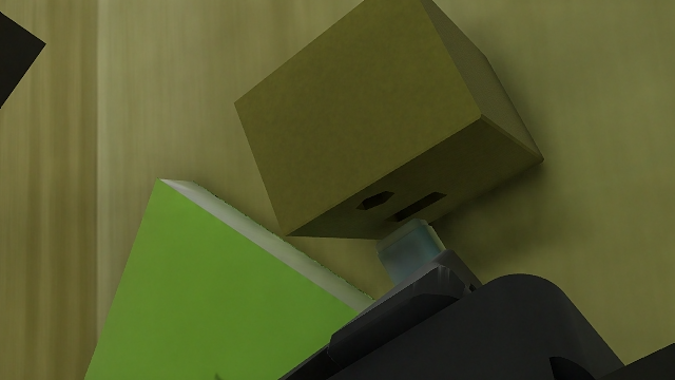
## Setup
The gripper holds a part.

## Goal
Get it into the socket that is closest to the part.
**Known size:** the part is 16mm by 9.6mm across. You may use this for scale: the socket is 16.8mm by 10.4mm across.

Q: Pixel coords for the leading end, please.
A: (399, 231)
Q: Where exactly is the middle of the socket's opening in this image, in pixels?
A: (415, 207)
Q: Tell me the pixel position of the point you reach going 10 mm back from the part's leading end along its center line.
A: (417, 262)
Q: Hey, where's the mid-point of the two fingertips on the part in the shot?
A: (437, 288)
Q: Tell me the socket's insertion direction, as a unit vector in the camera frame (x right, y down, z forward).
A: [-0.37, -0.87, 0.32]
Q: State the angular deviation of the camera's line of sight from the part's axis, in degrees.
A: 78 degrees
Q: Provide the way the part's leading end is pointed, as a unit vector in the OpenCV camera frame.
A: [-0.48, -0.82, 0.32]
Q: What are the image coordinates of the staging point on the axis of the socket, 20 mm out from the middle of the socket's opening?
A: (446, 274)
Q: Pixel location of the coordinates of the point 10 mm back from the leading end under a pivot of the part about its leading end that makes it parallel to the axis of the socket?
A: (413, 264)
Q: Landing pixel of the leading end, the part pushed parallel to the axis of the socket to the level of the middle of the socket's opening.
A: (394, 221)
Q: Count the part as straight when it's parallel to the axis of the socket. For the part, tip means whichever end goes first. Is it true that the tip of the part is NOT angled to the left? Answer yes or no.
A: no
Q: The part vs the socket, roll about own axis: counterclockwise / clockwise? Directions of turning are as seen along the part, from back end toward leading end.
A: Clockwise
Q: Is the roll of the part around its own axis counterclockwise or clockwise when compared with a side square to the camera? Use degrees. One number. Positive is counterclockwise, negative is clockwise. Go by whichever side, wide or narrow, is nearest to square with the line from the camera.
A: 14
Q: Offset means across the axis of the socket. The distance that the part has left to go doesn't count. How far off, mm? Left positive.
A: 7.0 mm
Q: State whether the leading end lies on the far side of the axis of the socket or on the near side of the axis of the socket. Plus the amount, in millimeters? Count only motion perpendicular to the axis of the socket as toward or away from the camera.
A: Far side, 4.3 mm
